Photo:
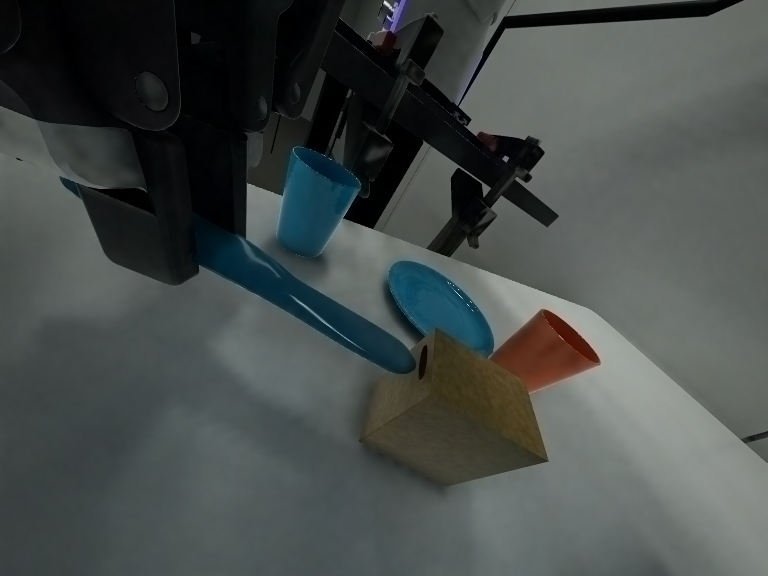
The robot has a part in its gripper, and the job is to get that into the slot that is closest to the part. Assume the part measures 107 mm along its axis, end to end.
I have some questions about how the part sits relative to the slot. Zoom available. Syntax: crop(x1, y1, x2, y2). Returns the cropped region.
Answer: crop(300, 270, 450, 420)
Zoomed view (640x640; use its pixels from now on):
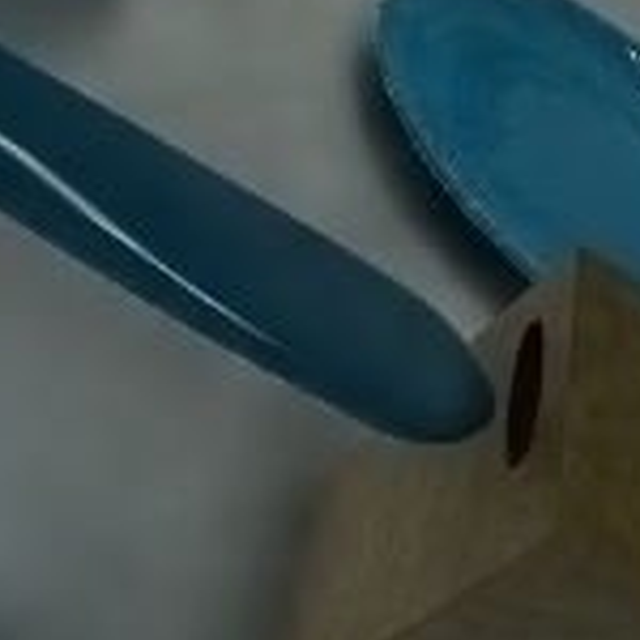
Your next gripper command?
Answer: Shift the part 2.8 mm toward the top of the picture and 1.1 mm further from the camera. Then push it straight in.
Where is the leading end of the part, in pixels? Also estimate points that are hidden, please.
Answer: [488, 411]
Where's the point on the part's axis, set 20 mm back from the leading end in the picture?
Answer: [261, 278]
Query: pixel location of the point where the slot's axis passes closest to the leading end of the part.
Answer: [500, 374]
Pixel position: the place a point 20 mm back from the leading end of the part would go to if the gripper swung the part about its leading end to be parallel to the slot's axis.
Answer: [260, 280]
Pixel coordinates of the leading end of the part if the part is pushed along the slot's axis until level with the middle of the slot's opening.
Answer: [513, 426]
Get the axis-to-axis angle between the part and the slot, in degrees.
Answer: 0
